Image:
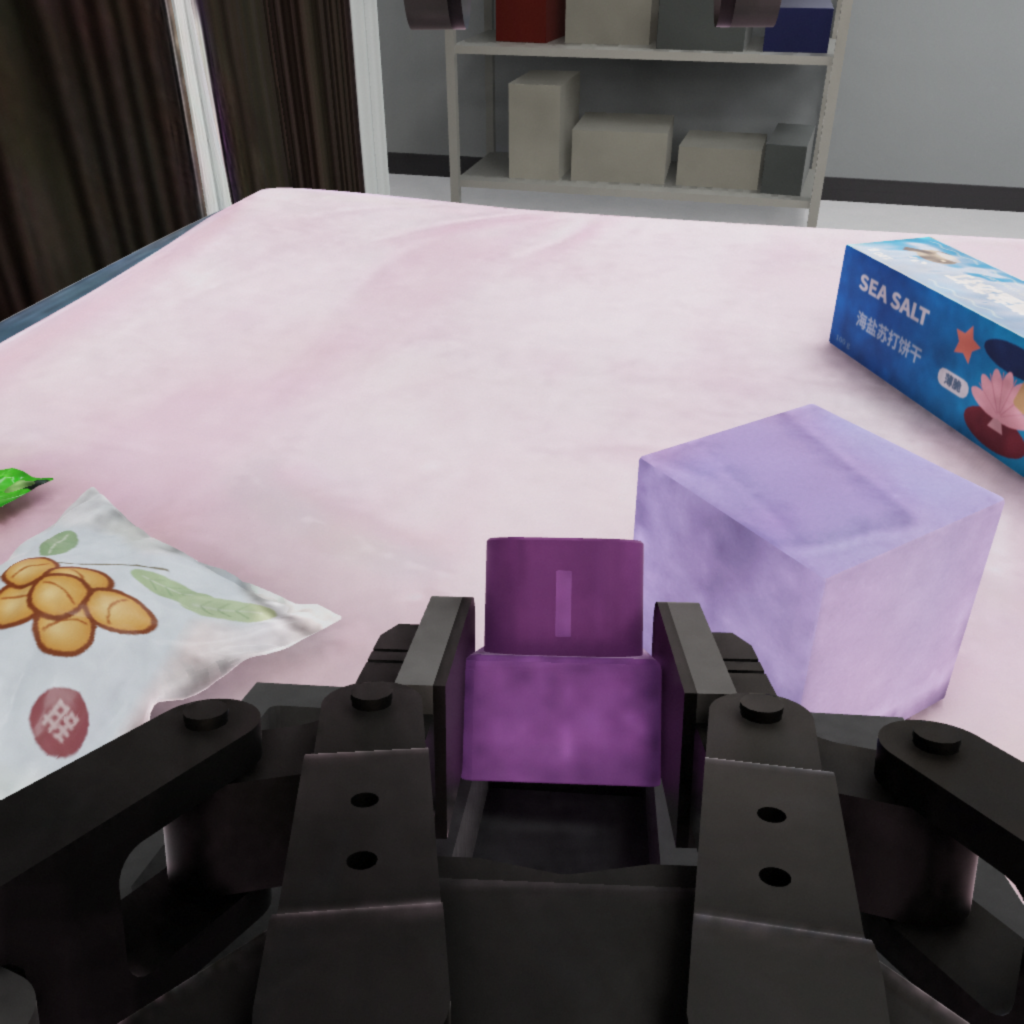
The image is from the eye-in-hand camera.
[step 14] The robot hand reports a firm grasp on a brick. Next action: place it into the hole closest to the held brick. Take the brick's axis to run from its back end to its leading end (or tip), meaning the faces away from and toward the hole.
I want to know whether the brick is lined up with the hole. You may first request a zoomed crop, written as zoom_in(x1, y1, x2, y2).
zoom_in(320, 454, 890, 1024)
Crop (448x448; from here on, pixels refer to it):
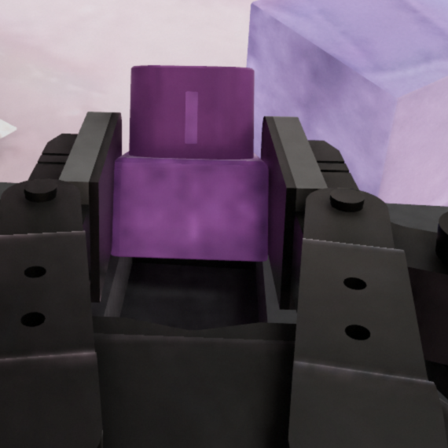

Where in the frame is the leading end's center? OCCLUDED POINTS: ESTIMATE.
(190, 232)

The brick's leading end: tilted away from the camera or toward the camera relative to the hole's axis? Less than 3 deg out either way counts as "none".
Toward

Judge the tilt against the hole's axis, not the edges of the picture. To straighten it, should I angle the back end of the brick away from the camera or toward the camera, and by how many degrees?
Toward the camera, 19 degrees

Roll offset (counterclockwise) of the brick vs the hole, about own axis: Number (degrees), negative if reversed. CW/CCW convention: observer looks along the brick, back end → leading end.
1

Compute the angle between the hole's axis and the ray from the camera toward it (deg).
59 deg

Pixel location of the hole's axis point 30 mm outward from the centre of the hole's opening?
(192, 155)

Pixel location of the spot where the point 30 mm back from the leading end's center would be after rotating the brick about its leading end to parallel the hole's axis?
(194, 107)

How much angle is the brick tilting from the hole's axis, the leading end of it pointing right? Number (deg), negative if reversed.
1

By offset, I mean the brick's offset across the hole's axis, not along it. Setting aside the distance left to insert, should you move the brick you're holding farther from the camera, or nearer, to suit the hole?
Nearer

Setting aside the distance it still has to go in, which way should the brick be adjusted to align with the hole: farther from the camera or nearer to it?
Nearer

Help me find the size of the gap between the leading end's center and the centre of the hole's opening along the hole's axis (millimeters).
10.9 mm

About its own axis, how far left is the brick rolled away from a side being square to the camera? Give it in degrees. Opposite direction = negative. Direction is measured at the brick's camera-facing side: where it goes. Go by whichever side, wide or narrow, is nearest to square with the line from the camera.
1

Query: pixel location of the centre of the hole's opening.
(189, 276)

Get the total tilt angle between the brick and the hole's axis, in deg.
19 deg
